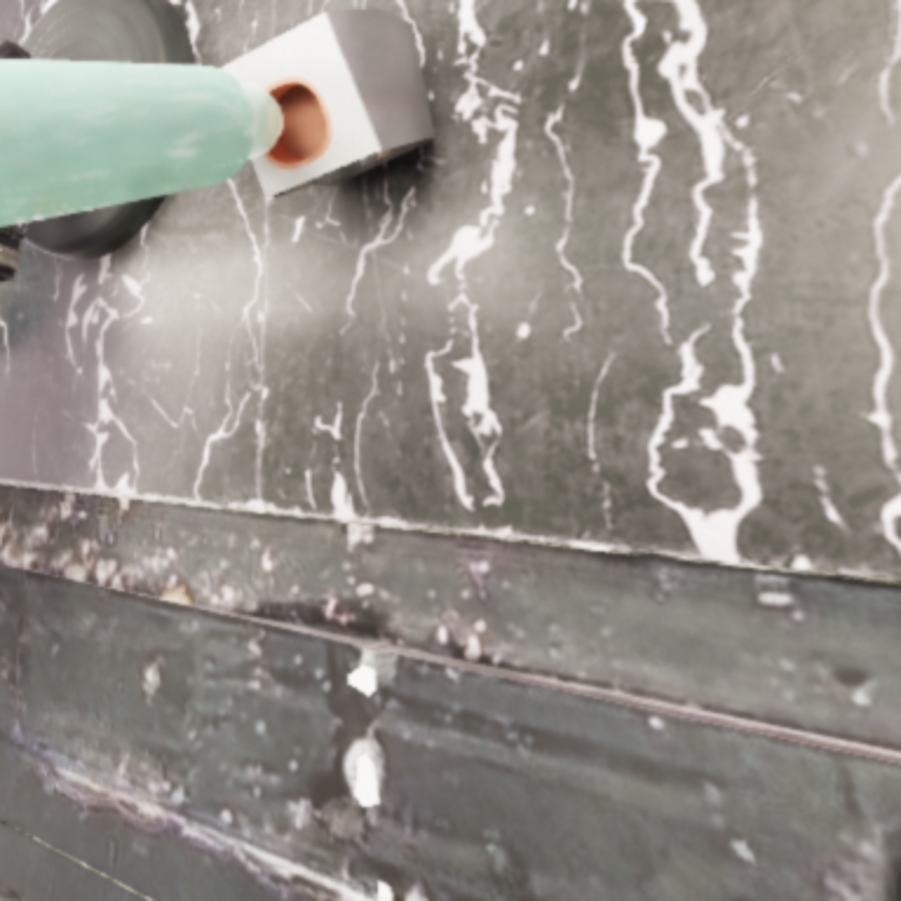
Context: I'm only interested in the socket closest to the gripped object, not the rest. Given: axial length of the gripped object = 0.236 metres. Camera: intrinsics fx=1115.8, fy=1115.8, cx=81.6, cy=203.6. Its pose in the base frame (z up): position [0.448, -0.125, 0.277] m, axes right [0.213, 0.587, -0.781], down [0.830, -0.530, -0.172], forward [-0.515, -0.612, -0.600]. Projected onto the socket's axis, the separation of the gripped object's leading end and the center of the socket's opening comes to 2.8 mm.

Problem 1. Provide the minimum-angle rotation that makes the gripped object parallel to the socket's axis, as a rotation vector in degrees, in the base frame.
[7, -1, -3]
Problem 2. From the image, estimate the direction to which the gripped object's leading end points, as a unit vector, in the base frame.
[-0.39, -0.13, -0.91]
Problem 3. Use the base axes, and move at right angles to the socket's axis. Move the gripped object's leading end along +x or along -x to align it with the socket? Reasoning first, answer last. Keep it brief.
Move toward the bottom of the picture ≈ 2.4 mm, along [0.84, -0.43, -0.34]
Move to the far side ≈ -8.6 mm, along [-0.40, -0.90, 0.16]
x: 2.4 × 0.84 + -8.6 × -0.4 = 5.5 mm
=> +x
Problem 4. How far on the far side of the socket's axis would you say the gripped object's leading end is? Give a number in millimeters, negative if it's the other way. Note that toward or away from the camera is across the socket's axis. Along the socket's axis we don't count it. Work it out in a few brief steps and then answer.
Leading end at (258, 121), socket at (290, 123)
Gap along the axis ≈ 2.8 mm
Pushed straight in, it lands at (263, 120)
Its miss has a component of 25.7 px to the far side
Scale that way ≈ 3.0 px/mm
Offset = 25.7 / 3.0 = 8.6 mm
=> 8.6
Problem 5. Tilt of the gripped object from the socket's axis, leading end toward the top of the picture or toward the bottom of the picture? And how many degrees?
down, 3°
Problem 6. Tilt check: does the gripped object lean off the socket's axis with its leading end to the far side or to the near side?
far side
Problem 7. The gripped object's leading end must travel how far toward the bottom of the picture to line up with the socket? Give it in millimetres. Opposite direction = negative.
2.4
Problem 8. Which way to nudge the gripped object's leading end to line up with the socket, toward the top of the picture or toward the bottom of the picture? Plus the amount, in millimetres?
down, 2.4 mm
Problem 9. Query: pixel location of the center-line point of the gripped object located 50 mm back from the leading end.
(176, 128)
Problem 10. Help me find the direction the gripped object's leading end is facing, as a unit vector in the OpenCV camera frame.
[0.55, -0.10, 0.83]
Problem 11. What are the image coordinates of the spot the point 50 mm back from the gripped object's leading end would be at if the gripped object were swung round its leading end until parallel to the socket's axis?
(157, 141)
